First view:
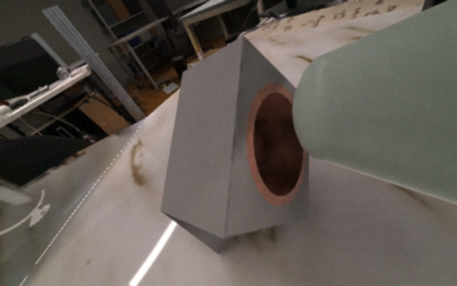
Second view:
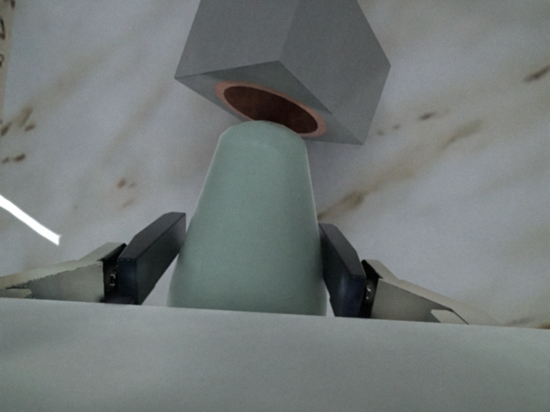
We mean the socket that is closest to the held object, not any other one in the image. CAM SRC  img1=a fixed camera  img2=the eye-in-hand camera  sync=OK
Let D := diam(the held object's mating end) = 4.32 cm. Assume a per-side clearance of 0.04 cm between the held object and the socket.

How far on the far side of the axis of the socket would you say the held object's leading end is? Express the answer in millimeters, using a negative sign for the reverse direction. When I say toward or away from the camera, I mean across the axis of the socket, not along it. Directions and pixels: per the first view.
-6.2

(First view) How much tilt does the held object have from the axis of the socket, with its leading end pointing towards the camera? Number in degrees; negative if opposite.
18

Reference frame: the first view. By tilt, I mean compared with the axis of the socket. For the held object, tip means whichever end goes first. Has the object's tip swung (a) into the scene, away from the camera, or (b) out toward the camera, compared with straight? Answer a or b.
b

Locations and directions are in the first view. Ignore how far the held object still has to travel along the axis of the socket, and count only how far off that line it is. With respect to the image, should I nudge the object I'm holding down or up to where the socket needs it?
down

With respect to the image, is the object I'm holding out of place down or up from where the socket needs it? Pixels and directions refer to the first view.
up

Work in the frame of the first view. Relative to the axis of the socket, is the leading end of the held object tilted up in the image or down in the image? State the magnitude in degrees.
up, 7°
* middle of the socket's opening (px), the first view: (283, 143)
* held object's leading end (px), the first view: (292, 111)
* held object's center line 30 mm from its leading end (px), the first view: (397, 106)
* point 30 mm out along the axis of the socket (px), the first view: (371, 138)
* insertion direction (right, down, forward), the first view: [-0.72, 0.06, 0.69]
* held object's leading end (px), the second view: (265, 121)
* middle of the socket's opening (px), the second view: (270, 112)
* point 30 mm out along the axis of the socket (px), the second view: (249, 176)
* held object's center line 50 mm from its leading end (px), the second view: (254, 238)
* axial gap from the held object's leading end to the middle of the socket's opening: 8.2 mm
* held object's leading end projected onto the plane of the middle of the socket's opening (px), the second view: (272, 101)
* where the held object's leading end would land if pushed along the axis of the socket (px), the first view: (273, 114)
